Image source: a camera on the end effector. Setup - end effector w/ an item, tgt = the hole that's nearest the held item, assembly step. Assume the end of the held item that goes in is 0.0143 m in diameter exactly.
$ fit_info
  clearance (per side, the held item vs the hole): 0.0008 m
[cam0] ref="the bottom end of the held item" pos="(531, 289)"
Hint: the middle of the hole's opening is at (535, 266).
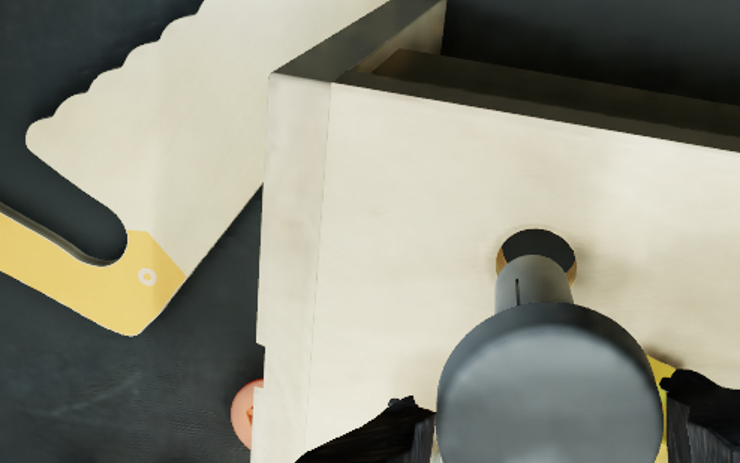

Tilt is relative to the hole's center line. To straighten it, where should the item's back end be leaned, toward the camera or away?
It should be leaned away from the camera.

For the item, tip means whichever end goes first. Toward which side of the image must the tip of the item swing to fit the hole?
Right

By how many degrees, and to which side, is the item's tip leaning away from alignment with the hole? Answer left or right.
6.8 degrees, left
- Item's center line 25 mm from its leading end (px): (539, 344)
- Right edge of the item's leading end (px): (568, 294)
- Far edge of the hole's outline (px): (528, 303)
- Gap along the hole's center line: 11.3 mm
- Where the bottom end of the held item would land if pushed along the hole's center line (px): (536, 266)
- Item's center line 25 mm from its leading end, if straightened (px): (520, 348)
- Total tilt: 7.4 degrees
